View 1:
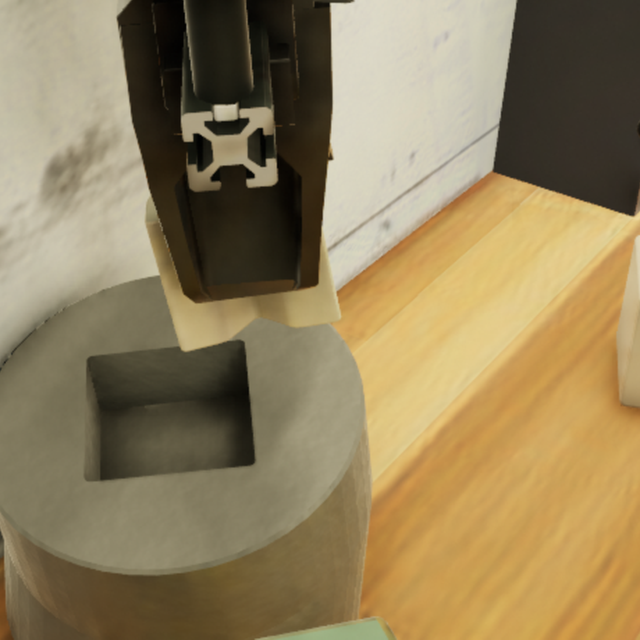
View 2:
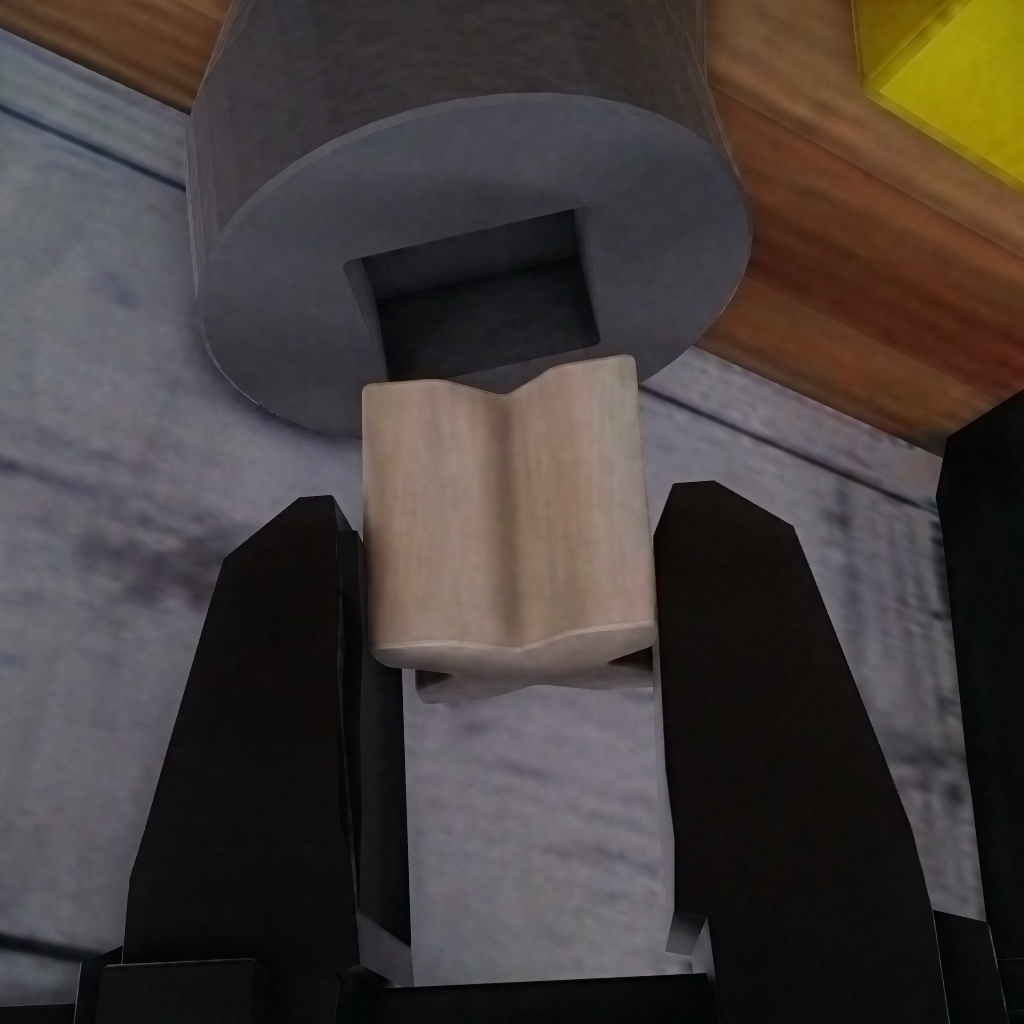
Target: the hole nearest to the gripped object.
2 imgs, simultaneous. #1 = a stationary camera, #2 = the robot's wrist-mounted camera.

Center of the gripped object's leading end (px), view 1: [254, 290]
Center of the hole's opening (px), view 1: [167, 408]
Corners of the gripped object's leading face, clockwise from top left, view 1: [174, 261], [323, 230], [342, 322], [180, 354]
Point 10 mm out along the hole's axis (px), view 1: [158, 369]
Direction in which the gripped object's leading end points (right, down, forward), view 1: [0.23, 0.80, 0.55]
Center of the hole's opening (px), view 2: [482, 306]
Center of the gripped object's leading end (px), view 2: [514, 423]
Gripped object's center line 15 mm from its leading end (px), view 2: [522, 570]
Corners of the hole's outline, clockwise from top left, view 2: [339, 260], [591, 204], [601, 345], [391, 390]
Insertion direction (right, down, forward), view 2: [-0.18, -0.89, 0.42]
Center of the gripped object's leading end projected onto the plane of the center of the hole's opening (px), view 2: [468, 210]
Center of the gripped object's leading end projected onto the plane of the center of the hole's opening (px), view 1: [271, 401]

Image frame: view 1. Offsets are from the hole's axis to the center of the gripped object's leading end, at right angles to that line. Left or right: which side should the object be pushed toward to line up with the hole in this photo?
left

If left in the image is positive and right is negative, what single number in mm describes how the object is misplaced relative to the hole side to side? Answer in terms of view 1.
-17.5 mm

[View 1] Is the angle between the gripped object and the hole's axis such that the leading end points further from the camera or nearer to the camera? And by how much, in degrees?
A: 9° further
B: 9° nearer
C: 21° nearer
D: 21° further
B

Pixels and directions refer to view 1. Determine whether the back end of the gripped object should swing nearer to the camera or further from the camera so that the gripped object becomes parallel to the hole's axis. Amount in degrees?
9° nearer

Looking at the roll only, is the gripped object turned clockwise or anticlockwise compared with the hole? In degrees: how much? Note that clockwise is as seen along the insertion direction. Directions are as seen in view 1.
3° anticlockwise

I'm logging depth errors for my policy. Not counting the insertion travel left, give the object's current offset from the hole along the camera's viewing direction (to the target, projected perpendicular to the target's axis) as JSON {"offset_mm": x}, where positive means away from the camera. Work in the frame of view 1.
{"offset_mm": -2.7}

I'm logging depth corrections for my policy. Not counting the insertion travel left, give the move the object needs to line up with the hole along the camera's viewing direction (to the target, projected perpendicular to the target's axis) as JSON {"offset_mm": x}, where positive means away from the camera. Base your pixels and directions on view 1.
{"offset_mm": 2.7}

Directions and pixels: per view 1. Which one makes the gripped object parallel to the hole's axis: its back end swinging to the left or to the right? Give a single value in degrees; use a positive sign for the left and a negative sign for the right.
-4
